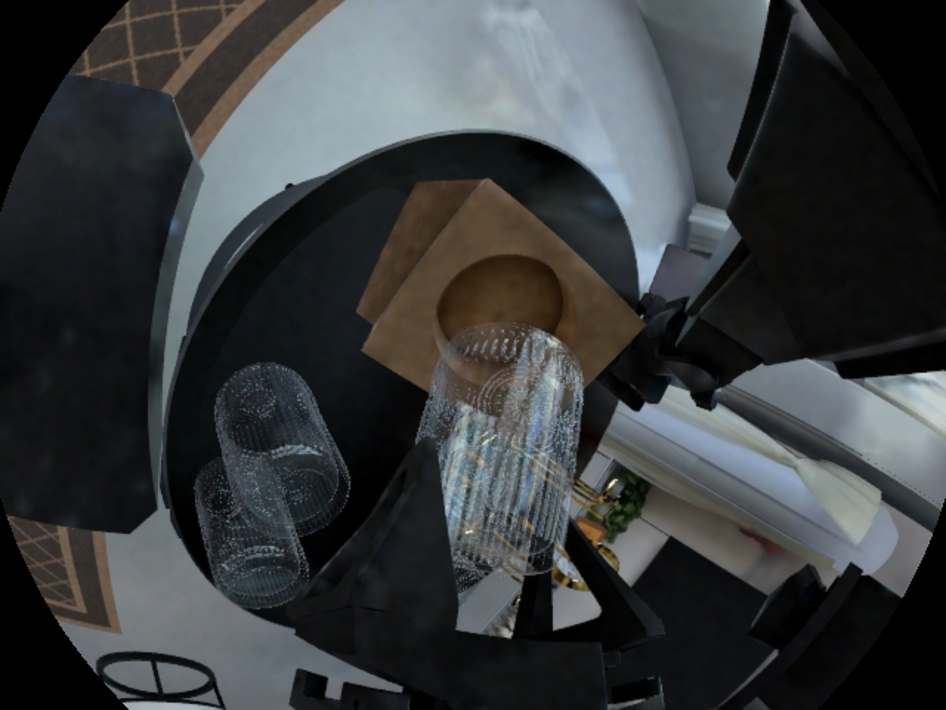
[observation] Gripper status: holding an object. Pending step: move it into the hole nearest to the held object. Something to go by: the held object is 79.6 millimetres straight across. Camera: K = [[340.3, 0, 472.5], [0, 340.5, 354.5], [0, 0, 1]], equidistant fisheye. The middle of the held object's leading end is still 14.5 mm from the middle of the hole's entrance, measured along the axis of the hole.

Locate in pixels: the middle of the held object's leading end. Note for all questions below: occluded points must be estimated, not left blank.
(509, 378)
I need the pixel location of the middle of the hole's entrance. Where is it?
(507, 326)
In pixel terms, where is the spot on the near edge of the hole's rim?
(486, 257)
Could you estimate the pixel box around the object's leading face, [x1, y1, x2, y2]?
[439, 321, 582, 420]
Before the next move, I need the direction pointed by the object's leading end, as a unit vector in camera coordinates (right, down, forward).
[0.21, -0.69, 0.70]
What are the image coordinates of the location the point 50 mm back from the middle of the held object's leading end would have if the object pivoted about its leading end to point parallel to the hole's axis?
(525, 440)
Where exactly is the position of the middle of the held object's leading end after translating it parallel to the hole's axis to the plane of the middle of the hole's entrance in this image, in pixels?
(506, 365)
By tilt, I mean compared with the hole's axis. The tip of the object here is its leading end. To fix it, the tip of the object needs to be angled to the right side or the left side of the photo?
It needs to be angled to the left side.
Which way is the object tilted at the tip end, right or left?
Right
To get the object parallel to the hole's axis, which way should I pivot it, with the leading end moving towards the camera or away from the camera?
Away
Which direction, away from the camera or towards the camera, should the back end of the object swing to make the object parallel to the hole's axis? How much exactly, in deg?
Towards, 12°
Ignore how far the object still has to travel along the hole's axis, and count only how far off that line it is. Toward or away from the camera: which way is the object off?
Away from the camera
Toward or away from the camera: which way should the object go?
Toward the camera
